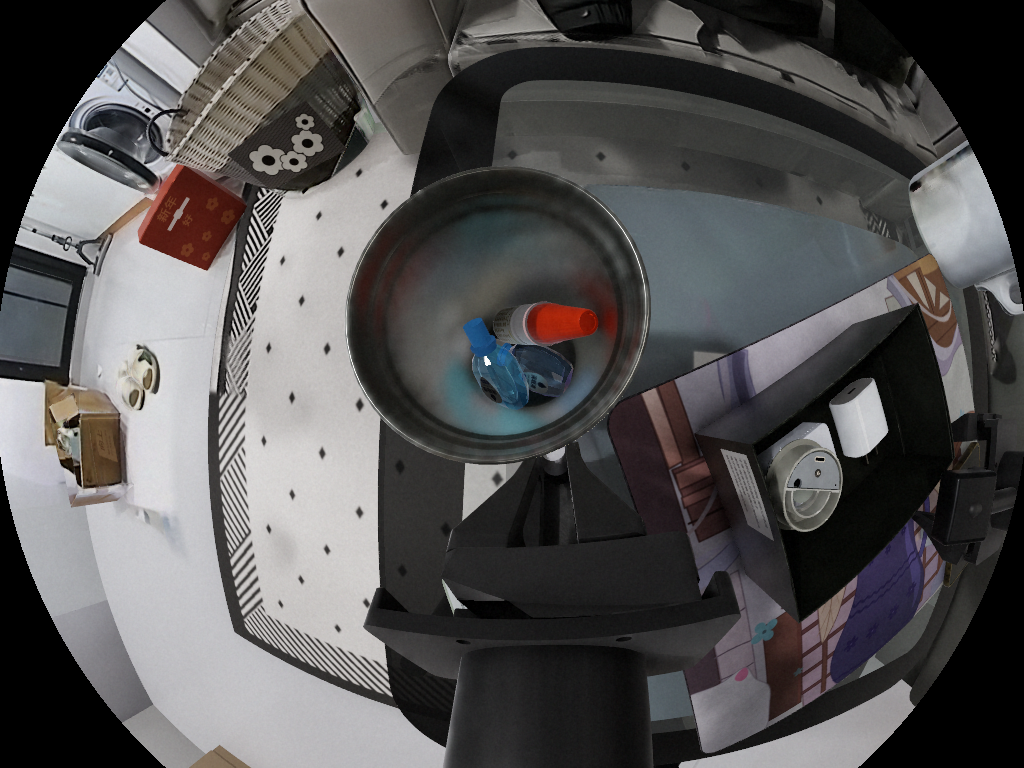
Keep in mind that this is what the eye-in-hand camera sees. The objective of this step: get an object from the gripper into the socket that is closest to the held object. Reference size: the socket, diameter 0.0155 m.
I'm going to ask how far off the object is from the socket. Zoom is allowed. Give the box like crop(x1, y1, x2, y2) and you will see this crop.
crop(510, 440, 610, 540)
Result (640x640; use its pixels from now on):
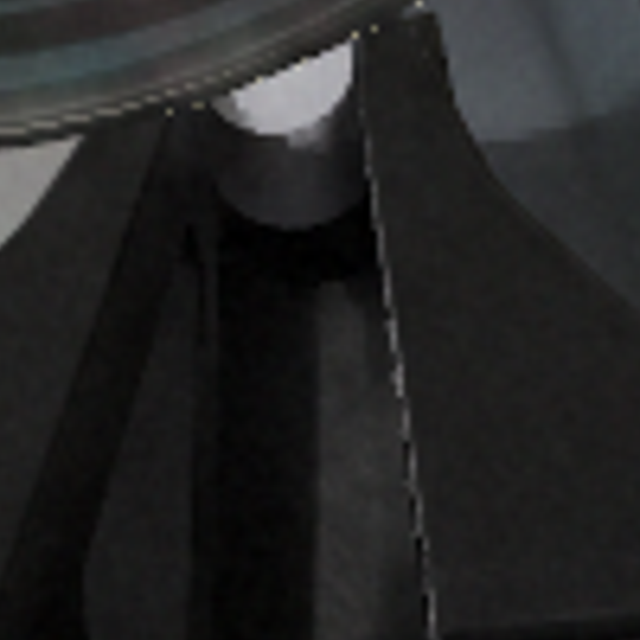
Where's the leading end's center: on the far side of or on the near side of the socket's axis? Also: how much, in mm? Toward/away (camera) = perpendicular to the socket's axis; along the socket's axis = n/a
far side, 2.3 mm
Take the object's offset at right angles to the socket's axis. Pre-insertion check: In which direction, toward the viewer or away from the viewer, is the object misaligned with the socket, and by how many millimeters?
Away from the viewer, 2.3 mm
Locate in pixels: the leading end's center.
(296, 148)
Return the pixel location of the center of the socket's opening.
(308, 195)
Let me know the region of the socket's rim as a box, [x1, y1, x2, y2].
[210, 109, 407, 285]
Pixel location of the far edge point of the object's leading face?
(280, 73)
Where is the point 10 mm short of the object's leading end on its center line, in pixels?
(282, 92)
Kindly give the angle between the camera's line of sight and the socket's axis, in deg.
24°
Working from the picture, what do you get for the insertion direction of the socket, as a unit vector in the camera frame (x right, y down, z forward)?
[0.19, 0.60, 0.77]
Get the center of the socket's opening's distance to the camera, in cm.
18.0 cm
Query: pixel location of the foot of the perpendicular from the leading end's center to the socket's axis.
(304, 174)
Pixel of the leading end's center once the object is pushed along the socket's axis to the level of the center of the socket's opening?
(300, 170)
